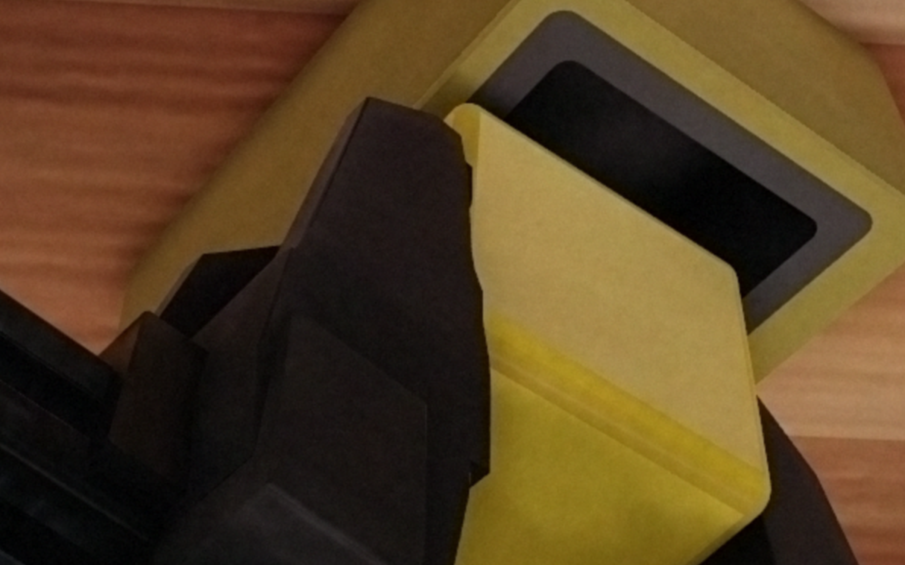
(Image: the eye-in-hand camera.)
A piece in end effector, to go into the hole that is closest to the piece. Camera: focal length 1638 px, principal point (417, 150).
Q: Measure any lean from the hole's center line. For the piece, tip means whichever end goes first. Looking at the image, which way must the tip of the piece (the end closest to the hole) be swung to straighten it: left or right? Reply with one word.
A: left
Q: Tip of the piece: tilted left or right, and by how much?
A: Right by 4.3°
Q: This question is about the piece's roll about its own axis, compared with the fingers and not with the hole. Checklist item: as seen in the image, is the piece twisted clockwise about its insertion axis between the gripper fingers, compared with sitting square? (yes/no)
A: No
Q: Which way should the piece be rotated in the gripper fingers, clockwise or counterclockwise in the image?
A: Clockwise
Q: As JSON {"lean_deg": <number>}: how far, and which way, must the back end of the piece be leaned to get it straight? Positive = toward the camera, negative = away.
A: {"lean_deg": -2.9}
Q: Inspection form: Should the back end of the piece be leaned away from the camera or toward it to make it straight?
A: The back end should be leaned 2.9° away from the camera.
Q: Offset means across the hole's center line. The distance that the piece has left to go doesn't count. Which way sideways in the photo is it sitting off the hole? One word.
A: left
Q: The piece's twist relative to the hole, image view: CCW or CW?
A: CCW
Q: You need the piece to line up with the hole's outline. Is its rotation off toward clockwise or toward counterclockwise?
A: It's off toward counterclockwise.
